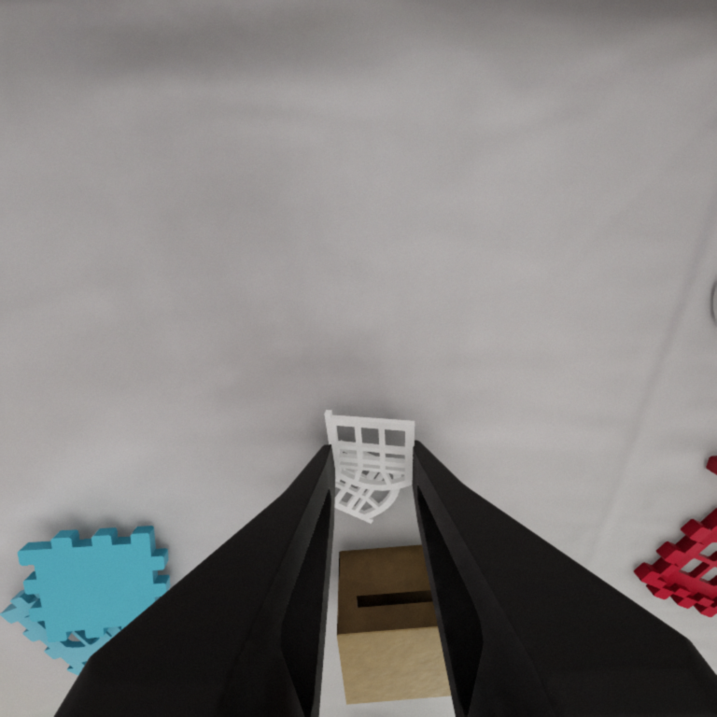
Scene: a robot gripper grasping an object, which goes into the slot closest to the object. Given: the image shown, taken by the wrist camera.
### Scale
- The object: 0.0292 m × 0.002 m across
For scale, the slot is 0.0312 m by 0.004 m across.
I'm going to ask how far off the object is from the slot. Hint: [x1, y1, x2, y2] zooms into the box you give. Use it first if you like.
[260, 360, 560, 660]
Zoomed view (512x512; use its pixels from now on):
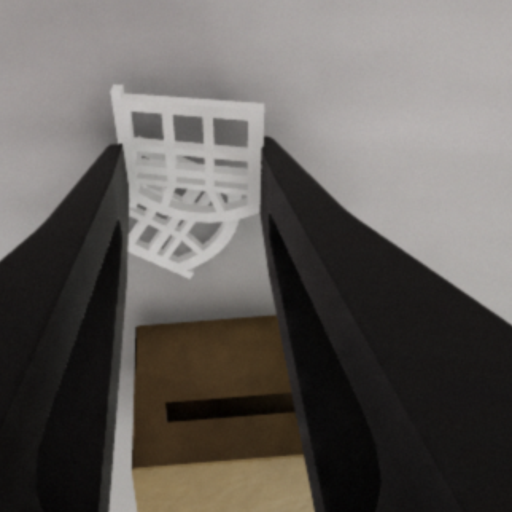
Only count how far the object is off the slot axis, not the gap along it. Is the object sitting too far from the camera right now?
Yes
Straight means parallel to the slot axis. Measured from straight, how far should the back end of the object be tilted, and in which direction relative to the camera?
8°, away from the camera
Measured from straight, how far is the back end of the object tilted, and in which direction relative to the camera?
8°, toward the camera
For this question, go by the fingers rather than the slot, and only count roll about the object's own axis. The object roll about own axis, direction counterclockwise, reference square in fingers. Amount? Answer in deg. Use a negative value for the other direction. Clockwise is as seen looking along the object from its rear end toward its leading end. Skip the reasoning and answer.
-11
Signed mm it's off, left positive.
7 mm
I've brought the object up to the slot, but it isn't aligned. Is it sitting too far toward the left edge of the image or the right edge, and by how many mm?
The left edge, 7 mm
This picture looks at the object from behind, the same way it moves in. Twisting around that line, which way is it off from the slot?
Clockwise.
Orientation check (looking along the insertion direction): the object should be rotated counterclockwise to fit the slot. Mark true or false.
True
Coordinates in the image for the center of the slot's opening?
(236, 406)
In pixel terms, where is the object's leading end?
(193, 218)
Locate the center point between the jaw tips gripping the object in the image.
(191, 163)
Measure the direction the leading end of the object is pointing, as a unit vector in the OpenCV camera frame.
[0.07, 0.88, 0.47]
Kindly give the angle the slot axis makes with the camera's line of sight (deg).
32
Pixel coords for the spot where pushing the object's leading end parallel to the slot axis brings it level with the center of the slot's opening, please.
(201, 348)
